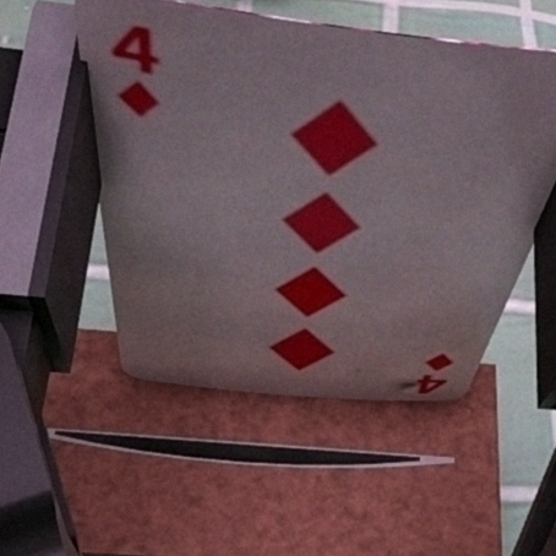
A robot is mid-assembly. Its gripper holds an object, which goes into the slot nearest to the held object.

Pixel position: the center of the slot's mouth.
[242, 453]
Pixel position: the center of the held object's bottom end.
[297, 391]
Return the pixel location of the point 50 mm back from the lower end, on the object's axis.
[323, 223]
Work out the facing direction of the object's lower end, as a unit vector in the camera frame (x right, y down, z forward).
[-0.19, 0.51, 0.84]
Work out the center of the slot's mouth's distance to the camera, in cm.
18.6 cm
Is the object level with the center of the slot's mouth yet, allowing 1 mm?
Yes
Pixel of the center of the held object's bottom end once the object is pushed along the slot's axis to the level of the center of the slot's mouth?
[296, 393]
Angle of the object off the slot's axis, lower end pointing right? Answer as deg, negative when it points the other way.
+1
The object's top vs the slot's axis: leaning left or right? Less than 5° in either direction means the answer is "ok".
ok
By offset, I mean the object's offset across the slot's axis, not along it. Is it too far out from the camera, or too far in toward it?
Too far out from the camera, 12.0 mm.
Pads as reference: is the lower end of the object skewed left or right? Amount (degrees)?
0°
